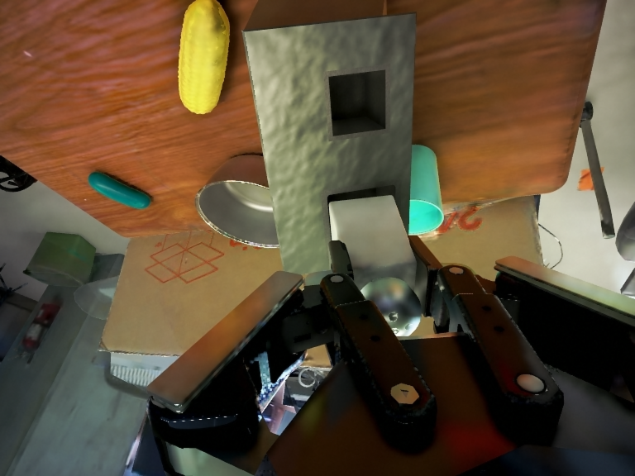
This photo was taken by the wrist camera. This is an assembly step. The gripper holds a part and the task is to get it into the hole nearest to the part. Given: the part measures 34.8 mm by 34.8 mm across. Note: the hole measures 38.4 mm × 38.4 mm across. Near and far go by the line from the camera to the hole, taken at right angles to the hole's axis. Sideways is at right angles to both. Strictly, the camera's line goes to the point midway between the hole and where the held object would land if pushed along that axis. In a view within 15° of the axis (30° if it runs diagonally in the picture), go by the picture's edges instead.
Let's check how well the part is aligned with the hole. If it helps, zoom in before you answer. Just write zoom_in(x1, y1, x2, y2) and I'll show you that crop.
zoom_in(270, 150, 480, 360)
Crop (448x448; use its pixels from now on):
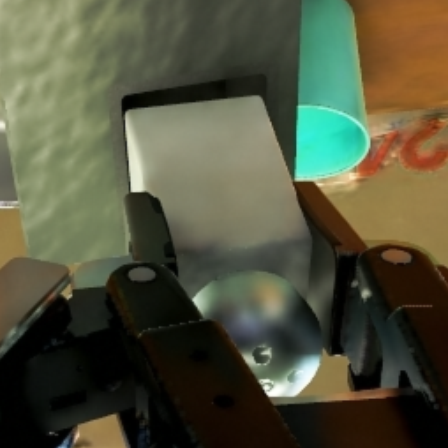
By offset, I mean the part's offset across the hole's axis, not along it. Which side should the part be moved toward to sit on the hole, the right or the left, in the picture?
right
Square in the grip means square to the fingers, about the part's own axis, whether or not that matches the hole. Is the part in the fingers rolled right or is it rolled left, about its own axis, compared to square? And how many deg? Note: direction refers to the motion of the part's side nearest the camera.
3° left
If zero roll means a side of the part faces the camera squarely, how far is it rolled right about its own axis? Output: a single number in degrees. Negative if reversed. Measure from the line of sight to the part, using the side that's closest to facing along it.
13
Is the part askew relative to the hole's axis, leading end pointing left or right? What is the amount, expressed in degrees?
8° right
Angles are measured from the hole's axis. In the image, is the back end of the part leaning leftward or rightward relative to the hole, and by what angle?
Leftward, 8°
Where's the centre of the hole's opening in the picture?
x=197, y=151
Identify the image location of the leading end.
x=194, y=160
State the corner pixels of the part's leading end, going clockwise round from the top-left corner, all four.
x=123, y=108, x=261, y=93, x=259, y=207, x=133, y=221
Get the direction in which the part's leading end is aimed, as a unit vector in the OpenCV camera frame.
[-0.05, -0.53, 0.84]
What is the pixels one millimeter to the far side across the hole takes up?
3.2
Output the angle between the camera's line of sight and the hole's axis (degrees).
31
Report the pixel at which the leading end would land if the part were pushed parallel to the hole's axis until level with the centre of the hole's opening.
x=191, y=155
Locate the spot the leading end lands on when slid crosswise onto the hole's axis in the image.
x=200, y=156
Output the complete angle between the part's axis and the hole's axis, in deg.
8
